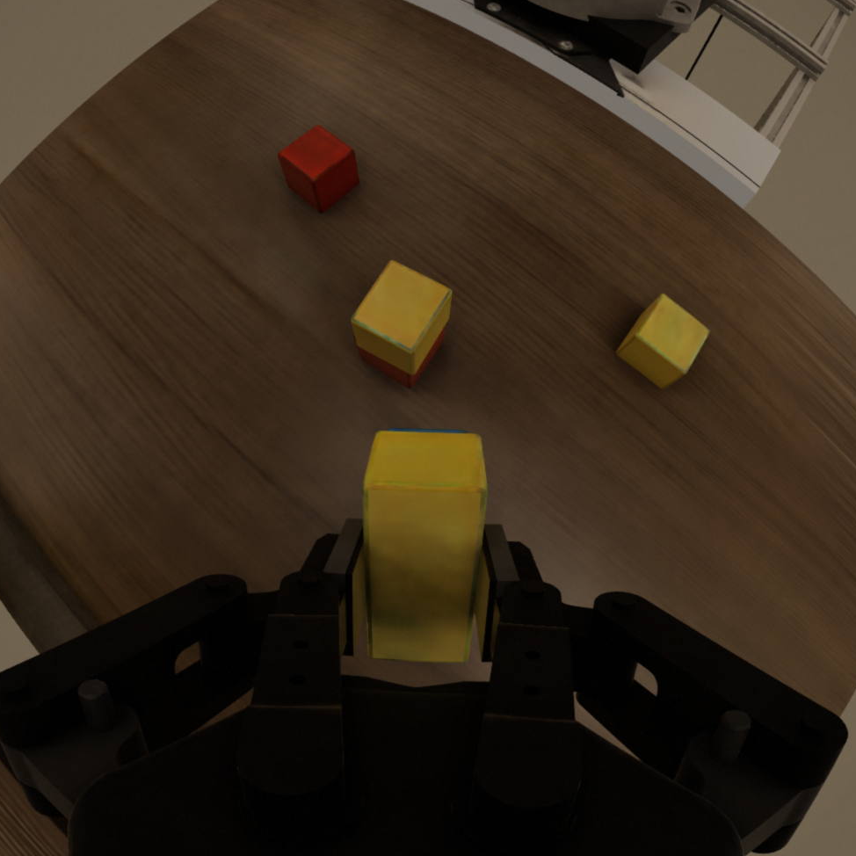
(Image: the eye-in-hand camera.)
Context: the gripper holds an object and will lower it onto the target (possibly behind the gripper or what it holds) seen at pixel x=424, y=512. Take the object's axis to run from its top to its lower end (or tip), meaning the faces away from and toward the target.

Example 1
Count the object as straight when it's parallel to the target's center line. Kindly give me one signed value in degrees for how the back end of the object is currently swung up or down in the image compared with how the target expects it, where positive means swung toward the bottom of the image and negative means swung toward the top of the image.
+36°

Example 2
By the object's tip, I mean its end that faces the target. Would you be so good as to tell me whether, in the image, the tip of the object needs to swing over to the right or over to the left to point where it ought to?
It needs to swing 2° over to the left.

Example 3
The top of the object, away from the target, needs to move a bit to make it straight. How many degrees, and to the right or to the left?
2° to the right

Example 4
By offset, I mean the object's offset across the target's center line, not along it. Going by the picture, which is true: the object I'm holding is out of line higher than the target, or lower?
lower

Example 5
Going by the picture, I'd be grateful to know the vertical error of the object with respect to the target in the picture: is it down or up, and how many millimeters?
Down, 4.5 mm
